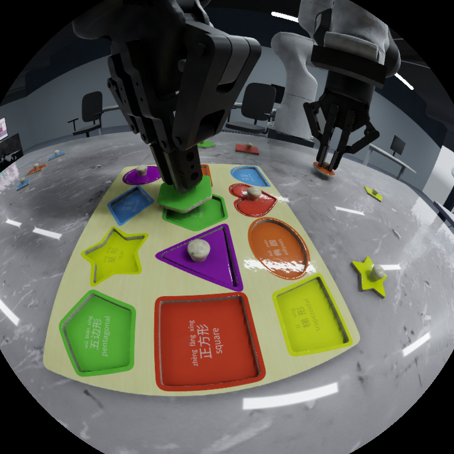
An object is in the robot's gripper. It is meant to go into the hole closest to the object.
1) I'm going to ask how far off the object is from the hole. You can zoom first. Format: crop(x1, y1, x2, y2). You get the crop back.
crop(140, 120, 290, 270)
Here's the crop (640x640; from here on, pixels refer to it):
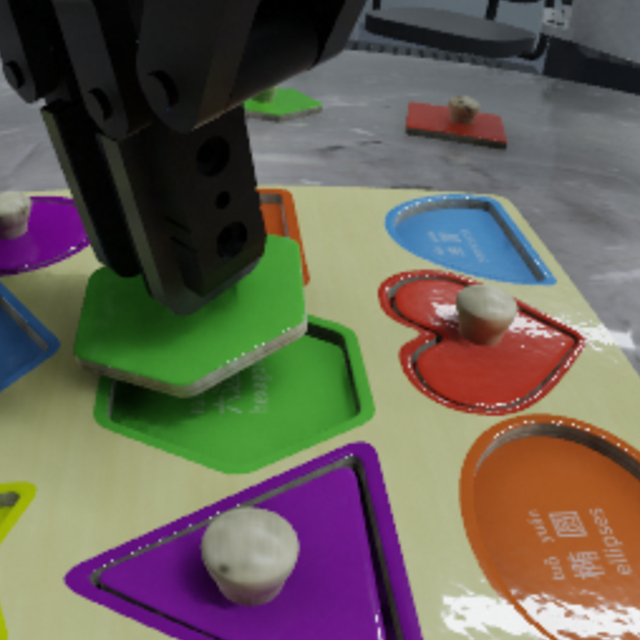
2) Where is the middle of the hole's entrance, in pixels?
[232, 370]
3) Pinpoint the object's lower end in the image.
[193, 306]
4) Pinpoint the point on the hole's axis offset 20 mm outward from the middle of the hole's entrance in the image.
[233, 279]
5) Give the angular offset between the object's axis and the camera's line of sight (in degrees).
52
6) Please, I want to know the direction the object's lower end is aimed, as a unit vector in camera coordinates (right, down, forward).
[0.05, 0.62, 0.78]
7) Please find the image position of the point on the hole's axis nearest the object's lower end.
[232, 332]
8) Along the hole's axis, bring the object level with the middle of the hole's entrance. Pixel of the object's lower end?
[194, 343]
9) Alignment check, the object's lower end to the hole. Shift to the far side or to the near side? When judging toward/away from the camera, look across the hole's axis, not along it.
Near side
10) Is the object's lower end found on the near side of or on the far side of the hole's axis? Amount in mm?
9.8 mm to the far side
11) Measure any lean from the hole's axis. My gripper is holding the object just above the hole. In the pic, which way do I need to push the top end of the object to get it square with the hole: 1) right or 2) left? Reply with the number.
1
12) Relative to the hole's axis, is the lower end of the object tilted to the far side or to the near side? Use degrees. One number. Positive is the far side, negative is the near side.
8
